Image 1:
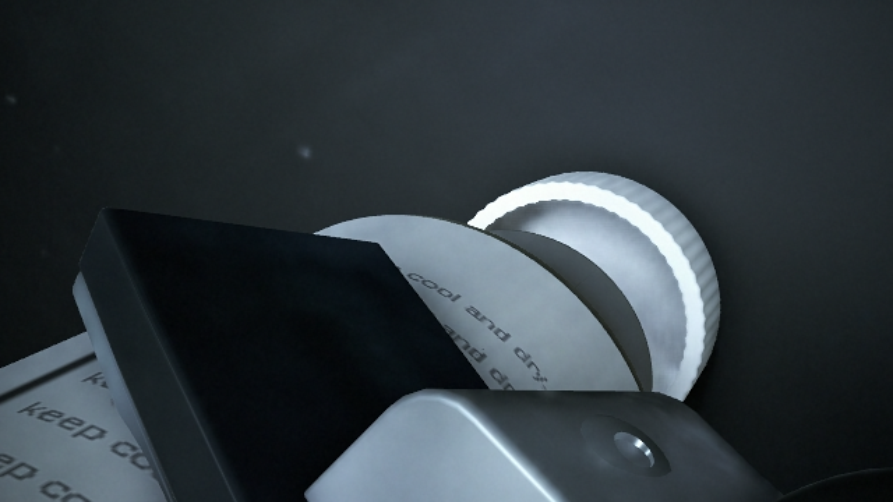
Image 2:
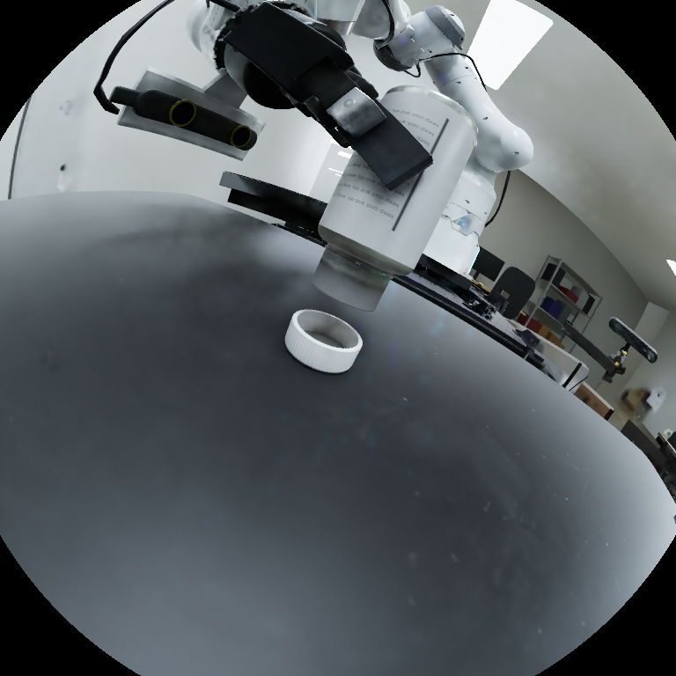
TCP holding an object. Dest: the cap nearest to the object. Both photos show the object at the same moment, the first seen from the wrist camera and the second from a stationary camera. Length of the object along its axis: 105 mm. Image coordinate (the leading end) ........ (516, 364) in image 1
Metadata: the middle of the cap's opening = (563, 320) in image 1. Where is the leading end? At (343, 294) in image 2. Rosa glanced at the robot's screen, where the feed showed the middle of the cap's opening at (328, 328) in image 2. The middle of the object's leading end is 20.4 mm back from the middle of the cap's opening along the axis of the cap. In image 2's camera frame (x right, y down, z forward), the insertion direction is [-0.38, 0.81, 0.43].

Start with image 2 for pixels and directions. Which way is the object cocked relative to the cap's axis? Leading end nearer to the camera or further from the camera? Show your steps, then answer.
If it were straight, the object would be seen about 73° from end-on
It's seen about 77° from end-on
Its rear end leans 77 - 73 = 4° further from the camera, so its leading end points nearer to the camera
=> Nearer

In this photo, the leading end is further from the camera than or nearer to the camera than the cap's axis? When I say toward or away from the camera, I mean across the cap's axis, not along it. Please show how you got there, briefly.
Image 2: leading end at (343, 294), cap at (328, 328)
Image 1: leading end at (516, 364), cap at (563, 320)
Let g be the gap along the axis, d the offset away from image 2's camera, and s the offset to the right in image 2
s ≈ -0.1 mm
In image 2 it looks 18.8 mm out along the axis: 0.91 g + 0.42 d = 18.8
In image 1 it looks 0.5 mm across the axis (down is positive): 0.58 d - 0.81 s = 0.5
Solving: g = 20.3 mm, d = 0.7 mm
=> Further

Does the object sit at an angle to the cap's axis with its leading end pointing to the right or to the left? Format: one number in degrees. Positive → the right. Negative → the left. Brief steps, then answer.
Leading end at (343, 294)
50 mm back along its center line: (387, 203)
If it were straight, that would be at (385, 201)
The difference has a component of 2.3 px to the right
At about 2.15 px/mm, that's 2.3 / 2.15 = 1.1 mm
Its rear end leans asin(1.1 / 50) = 1° that way, so its leading end points to the left
=> -1

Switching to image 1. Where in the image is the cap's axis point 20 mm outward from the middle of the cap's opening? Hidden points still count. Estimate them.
(517, 358)

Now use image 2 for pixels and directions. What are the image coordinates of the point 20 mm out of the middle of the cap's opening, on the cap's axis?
(343, 295)

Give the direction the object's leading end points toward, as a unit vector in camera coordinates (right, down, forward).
[-0.41, 0.83, 0.37]

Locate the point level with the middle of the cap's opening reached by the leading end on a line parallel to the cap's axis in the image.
(328, 328)

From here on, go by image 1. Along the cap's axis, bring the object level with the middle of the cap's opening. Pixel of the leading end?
(563, 324)
